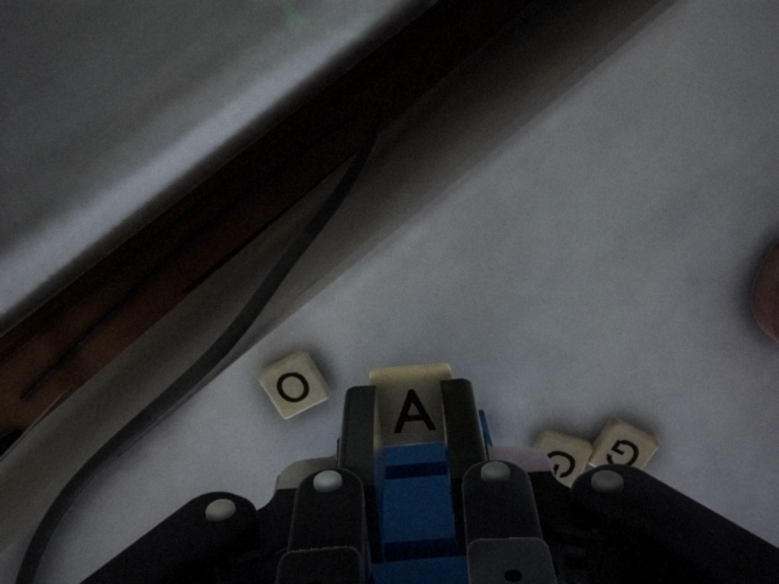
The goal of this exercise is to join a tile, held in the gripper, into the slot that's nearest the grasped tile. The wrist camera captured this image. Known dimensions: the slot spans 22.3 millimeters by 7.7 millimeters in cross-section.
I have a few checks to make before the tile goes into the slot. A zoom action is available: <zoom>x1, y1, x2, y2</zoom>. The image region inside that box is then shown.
<zoom>310, 294, 600, 584</zoom>
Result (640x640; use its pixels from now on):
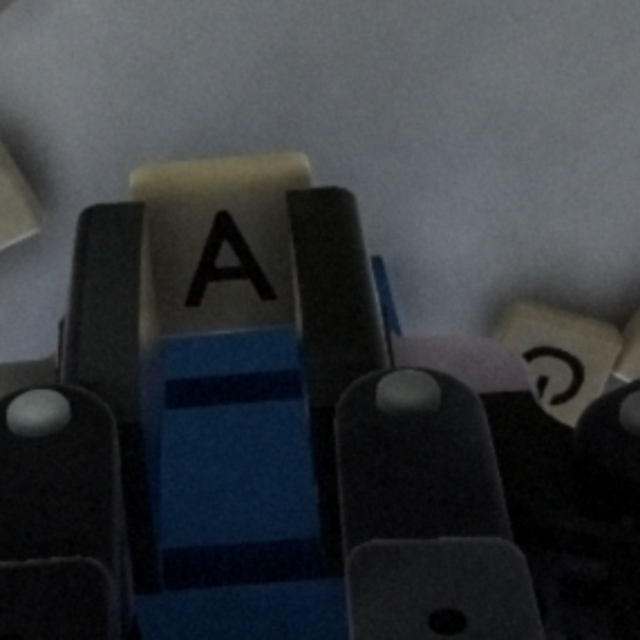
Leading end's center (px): (233,326)
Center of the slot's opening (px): (253,562)
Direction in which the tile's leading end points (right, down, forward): [0.09, 0.95, 0.31]
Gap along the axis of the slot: 33.6 mm
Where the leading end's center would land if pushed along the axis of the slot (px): (257,583)
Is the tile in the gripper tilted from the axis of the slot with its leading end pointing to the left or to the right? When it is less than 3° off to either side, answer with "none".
none
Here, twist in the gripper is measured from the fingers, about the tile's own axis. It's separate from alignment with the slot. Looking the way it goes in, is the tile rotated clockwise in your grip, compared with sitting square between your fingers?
No
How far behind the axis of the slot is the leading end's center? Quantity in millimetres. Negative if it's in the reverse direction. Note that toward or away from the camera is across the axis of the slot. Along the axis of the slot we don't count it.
-3.9
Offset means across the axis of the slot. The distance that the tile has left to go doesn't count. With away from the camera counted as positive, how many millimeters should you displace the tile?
3.9 mm
